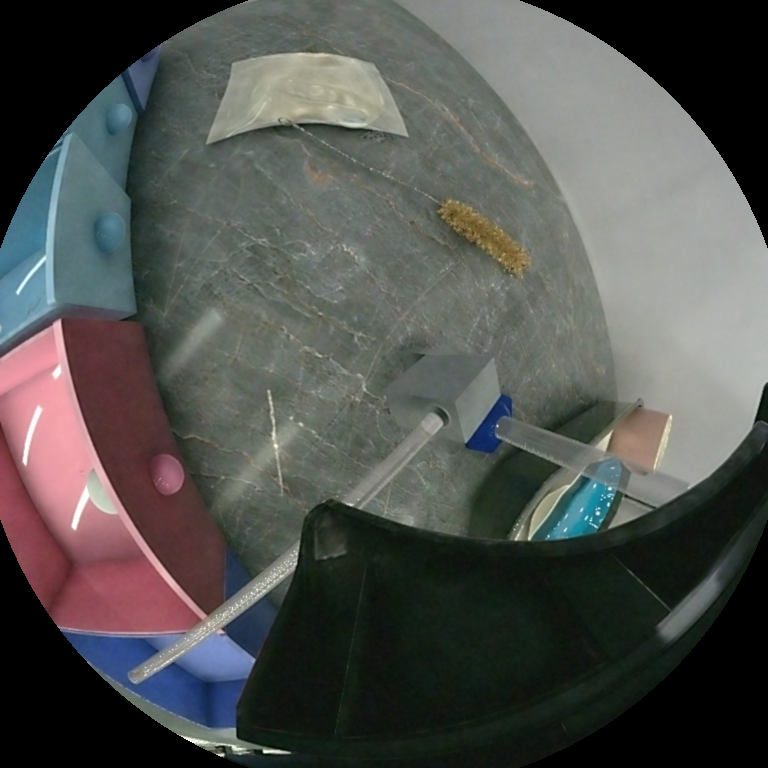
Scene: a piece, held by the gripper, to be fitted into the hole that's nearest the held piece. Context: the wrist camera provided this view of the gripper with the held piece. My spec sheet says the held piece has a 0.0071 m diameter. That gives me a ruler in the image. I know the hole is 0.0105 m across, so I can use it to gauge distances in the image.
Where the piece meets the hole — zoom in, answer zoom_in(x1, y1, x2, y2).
zoom_in(380, 370, 480, 470)
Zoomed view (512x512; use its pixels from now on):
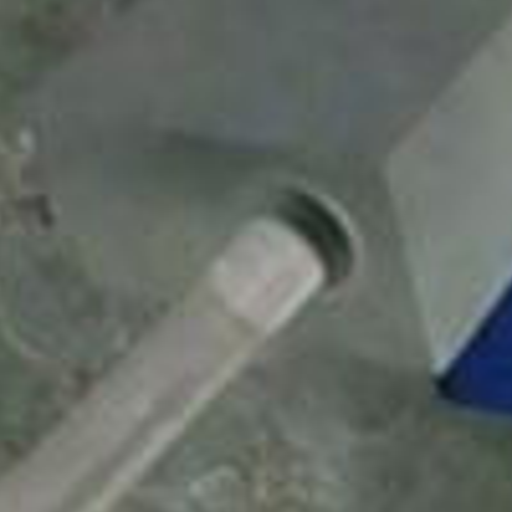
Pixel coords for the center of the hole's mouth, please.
[299, 236]
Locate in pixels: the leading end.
[287, 252]
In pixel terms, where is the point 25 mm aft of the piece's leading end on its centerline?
[71, 478]
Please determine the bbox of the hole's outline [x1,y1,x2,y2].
[245, 181, 355, 289]
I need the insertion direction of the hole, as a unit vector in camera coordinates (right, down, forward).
[0.66, -0.53, 0.54]
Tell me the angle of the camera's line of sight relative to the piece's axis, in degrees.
65°
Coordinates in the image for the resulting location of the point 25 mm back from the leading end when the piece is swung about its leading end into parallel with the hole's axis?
[86, 463]
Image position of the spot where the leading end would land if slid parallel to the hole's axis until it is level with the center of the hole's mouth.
[298, 240]
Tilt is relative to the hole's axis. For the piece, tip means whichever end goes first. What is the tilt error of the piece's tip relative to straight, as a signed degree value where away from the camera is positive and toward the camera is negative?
-11°
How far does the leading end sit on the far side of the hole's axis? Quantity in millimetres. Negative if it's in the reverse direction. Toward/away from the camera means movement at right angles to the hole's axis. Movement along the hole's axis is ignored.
0.4
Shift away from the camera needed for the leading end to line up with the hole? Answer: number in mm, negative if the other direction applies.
-0.4
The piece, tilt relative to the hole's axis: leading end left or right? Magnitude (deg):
0°
